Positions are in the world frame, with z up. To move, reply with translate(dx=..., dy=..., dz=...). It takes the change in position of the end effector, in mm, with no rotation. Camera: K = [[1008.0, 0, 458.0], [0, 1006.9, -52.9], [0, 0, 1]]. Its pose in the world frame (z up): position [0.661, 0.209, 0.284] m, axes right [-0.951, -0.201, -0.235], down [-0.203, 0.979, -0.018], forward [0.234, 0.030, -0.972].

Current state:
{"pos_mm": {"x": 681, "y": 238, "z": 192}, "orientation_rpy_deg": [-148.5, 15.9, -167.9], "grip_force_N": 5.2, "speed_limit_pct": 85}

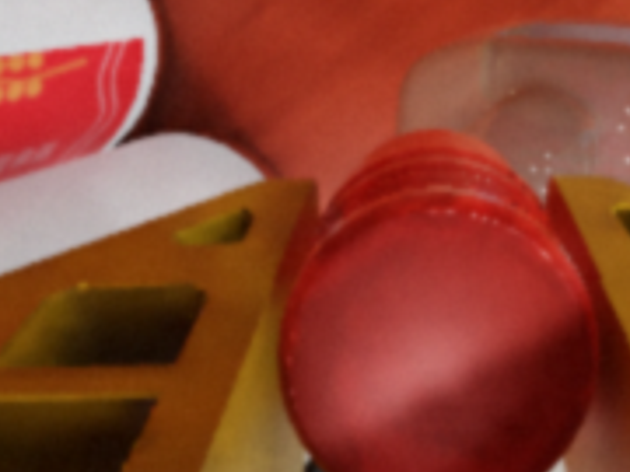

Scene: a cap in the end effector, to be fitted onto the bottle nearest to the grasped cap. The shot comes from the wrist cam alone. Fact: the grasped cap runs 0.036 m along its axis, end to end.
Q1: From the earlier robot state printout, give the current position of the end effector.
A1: {"x": 681, "y": 238, "z": 192}

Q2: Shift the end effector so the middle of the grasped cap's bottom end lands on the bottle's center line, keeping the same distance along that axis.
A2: translate(dx=-2, dy=1, dz=0)

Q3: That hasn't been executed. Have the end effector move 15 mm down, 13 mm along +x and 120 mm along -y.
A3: translate(dx=13, dy=-120, dz=-15)
